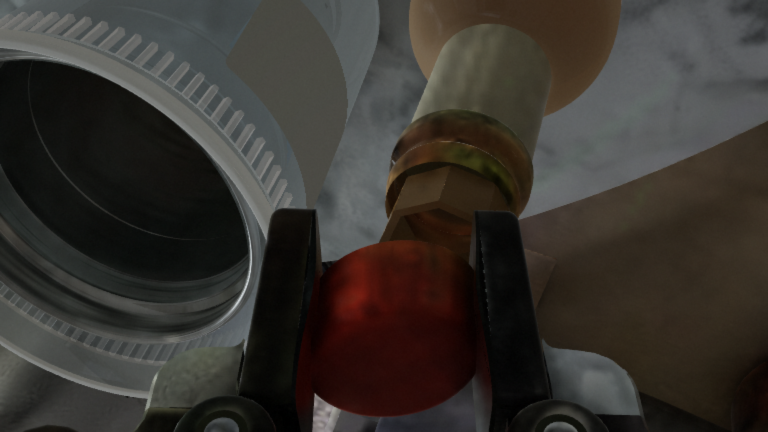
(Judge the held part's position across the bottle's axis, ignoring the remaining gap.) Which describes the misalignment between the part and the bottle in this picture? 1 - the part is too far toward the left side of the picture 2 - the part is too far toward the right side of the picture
1
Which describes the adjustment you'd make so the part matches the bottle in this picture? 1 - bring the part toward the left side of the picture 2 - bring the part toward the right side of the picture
2
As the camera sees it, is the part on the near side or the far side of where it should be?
the near side
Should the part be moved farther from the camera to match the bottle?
Yes
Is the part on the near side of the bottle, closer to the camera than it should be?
Yes
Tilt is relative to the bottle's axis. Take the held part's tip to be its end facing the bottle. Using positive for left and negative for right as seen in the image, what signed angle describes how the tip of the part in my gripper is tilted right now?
15°
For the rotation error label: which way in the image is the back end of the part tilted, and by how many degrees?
Right, 15°
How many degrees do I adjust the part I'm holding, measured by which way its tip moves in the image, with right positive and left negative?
15°
